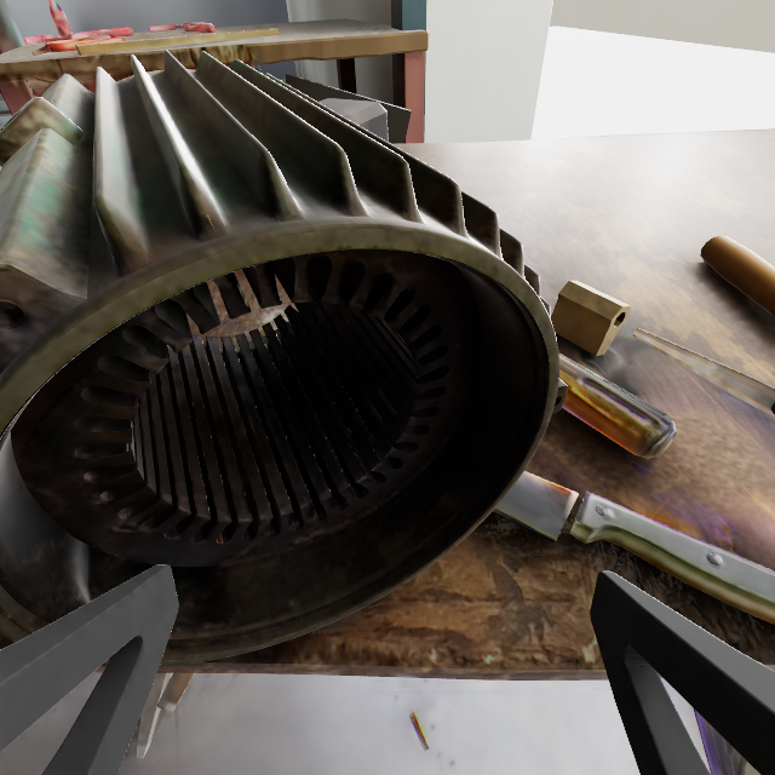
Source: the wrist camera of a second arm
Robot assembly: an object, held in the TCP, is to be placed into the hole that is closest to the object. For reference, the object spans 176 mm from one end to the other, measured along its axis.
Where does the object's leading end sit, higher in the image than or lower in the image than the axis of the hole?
Lower
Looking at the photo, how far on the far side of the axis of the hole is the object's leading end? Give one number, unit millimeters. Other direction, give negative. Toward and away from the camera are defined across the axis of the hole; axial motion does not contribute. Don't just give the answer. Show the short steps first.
Leading end at [636, 332], hole at [619, 319]
Gap along the axis ≈ 16.9 mm
Pushed straight in, it lands at [612, 320]
Its miss has a component of 5.4 px closer to the camera
Scale that way ≈ 0.6 px/mm
Offset = 5.4 / 0.6 = 9.0 mm
Final answer: -9.0
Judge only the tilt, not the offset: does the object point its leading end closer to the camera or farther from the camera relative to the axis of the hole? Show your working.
If it were straight, the object would be seen about 71° from end-on
It's seen about 57° from end-on
Its tail end leans 71 - 57 = 14° closer to the camera, so its leading end points farther from the camera
Final answer: Farther
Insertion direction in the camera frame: [-0.56, -0.54, 0.63]
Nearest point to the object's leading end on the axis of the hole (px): [642, 331]
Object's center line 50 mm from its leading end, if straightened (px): [716, 372]
